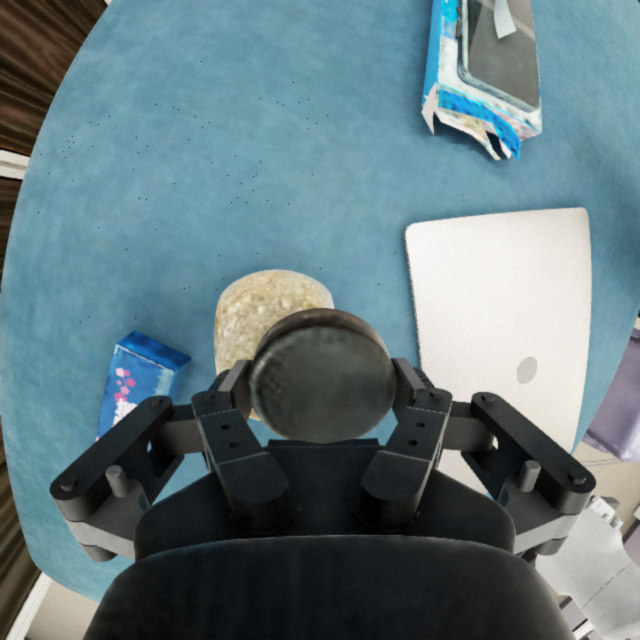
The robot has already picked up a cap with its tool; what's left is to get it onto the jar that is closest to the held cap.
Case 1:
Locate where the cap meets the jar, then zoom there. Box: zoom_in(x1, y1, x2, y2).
zoom_in(170, 180, 480, 490)
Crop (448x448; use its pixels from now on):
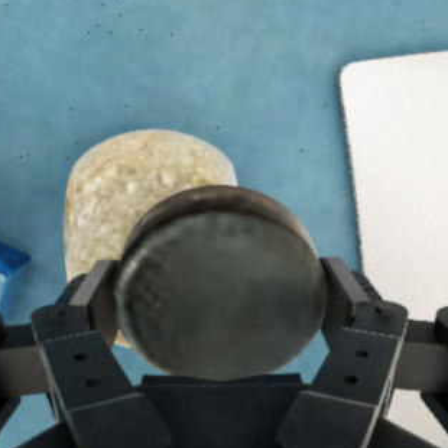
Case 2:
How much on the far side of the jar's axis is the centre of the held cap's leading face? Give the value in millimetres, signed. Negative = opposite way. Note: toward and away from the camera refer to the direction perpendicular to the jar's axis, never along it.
-4.5
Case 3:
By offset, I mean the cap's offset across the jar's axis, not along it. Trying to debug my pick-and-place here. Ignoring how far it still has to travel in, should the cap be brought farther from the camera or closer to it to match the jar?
Farther
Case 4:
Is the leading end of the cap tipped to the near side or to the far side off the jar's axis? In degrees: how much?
Near side, 9 degrees
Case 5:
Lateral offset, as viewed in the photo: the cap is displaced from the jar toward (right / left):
Right
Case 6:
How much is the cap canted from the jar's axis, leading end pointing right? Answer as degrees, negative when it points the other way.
7
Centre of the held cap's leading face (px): (219, 276)
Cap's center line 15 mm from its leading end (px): (219, 302)
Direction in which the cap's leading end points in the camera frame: [0.00, -0.40, 0.92]
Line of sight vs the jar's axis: 23 degrees
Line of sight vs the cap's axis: 32 degrees
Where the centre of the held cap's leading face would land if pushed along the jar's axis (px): (215, 266)
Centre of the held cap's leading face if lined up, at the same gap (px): (151, 296)
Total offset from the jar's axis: 23.5 mm
